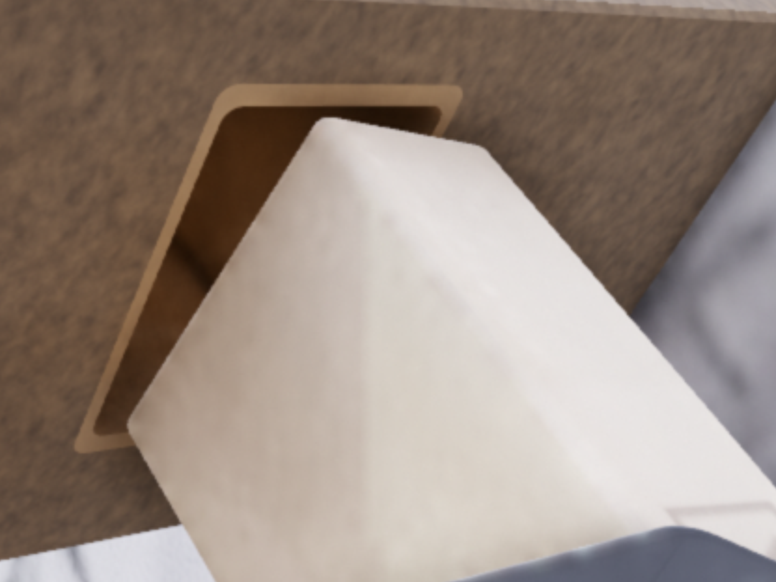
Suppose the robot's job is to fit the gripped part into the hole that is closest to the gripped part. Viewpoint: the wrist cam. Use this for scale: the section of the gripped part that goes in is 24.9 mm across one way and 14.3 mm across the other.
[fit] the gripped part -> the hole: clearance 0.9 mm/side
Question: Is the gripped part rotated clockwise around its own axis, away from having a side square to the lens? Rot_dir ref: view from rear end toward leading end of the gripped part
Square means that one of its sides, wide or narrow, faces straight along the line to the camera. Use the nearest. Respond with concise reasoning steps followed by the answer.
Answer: Across its leading end, its midline runs from (205, 424) to (405, 124)
Square to the camera, that would run from (134, 400) to (464, 167)
So it's rolled about 34° counterclockwise
So: No
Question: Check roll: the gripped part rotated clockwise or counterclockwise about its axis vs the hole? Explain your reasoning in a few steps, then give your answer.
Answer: Across its leading end, its midline runs from (205, 424) to (405, 124)
Matched to the hole, that would run from (232, 422) to (377, 122)
So it's rolled about 10° clockwise
So: Clockwise
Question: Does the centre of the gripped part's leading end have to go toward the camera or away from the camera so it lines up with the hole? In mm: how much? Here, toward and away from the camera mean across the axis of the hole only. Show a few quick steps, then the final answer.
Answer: Leading end at (299, 284), hole at (262, 276)
Gap along the axis ≈ 2.3 mm
Pushed straight in, it lands at (281, 259)
Its miss has a component of 3.3 px toward the camera
Scale that way ≈ 9.23 px/mm
Offset = 3.3 / 9.23 = 0.4 mm
So: Away, 0.4 mm
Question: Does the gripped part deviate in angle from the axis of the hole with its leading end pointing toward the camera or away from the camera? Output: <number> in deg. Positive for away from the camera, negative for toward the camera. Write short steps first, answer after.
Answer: Leading end at (299, 284)
20 mm back along its center line: (472, 529)
If it were straight, that would be at (473, 530)
The difference has a component of 1.9 px toward the camera
At about 7.18 px/mm, that's 1.9 / 7.18 = 0.3 mm
Its rear end leans asin(0.3 / 20) = 1° that way, so its leading end points away from the camera
So: 1
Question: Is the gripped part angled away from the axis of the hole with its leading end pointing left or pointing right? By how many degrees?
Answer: 0°
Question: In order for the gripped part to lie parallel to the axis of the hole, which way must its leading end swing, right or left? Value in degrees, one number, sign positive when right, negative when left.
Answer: 0
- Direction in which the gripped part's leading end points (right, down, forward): [-0.49, -0.69, 0.53]
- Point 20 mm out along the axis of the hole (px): (429, 518)
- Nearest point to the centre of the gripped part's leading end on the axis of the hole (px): (279, 301)
